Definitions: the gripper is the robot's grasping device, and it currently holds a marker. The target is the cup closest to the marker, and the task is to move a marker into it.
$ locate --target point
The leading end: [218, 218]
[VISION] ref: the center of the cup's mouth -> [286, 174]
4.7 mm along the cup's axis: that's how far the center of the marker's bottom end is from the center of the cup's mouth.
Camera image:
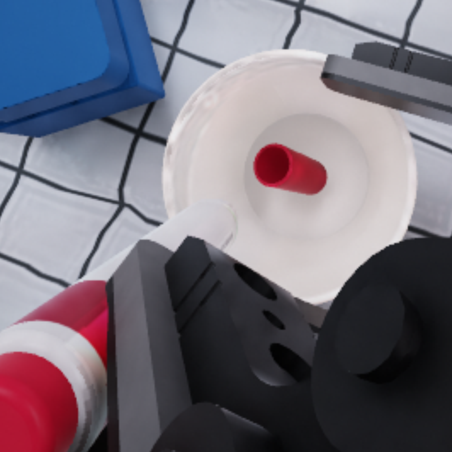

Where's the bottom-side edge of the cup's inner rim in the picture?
[286, 298]
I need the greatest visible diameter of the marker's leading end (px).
40
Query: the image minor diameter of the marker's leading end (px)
39
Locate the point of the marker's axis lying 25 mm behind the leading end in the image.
[201, 235]
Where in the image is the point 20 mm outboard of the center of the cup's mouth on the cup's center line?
[279, 174]
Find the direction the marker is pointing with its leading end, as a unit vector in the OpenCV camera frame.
[0.06, 0.03, 1.00]
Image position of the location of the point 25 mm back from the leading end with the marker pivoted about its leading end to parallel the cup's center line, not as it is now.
[197, 225]
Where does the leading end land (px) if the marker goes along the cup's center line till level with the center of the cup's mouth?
[221, 217]
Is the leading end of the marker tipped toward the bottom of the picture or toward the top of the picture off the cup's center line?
Up
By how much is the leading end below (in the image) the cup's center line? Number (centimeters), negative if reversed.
1.25
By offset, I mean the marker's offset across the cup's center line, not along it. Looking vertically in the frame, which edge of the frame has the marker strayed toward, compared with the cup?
The bottom edge
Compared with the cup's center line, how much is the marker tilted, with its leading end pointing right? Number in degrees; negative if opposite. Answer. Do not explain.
-2
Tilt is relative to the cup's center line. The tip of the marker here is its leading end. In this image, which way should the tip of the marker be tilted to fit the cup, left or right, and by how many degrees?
Right, 2 degrees
